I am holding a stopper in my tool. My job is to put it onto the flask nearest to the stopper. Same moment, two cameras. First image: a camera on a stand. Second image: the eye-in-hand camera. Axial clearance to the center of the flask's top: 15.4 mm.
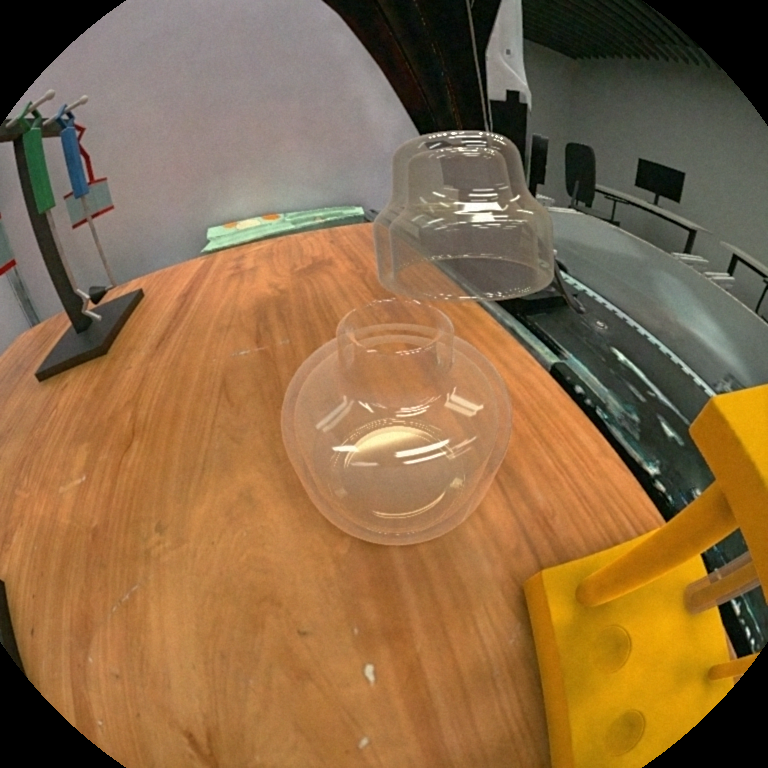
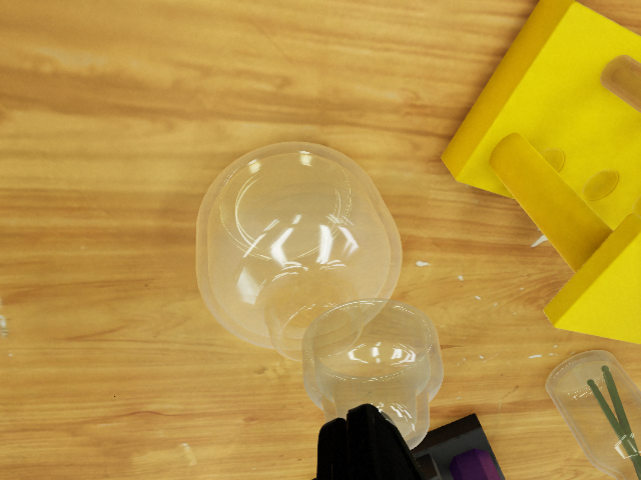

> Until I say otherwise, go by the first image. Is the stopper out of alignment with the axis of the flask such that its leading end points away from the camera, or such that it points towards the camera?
Towards
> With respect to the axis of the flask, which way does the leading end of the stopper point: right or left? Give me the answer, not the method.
Right
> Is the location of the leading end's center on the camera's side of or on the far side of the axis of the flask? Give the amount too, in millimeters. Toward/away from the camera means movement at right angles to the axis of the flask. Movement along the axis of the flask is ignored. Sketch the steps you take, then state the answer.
The first image: leading end at [466, 274], flask at [394, 322]
The second image: leading end at [369, 342], flask at [319, 334]
Let g be the gap along the axis, d the offset away from the first image's camera, and s the offset to the right in the first image
s ≈ 16.6 mm
In the first image it looks 10.8 mm out along the axis: 0.85 g + 0.52 d - 0.06 s = 10.8
In the second image it looks 5.6 mm out along the axis: 0.77 g - 0.45 d - 0.45 s = 5.6
Solving: g = 15.5 mm, d = -2.6 mm
Answer: Camera's side, 2.6 mm
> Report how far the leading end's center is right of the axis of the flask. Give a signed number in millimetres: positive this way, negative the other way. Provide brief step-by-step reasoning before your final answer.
Leading end at [466, 274], flask at [394, 322]
Gap along the axis ≈ 15.4 mm
Pushed straight on, it lands at [459, 331]
Its miss has a component of 65.6 px right
Scale that way ≈ 3.96 px/mm
Offset = 65.6 / 3.96 = 16.6 mm
Answer: 16.6
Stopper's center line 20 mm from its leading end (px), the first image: [458, 184]
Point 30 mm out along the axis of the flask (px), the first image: [391, 205]
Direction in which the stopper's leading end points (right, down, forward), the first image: [0.14, 0.82, 0.55]
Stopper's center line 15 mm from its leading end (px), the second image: [373, 386]
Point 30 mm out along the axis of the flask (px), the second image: [339, 416]
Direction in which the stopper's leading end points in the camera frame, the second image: [-0.01, -0.66, 0.75]
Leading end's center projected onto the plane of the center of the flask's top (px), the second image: [356, 303]
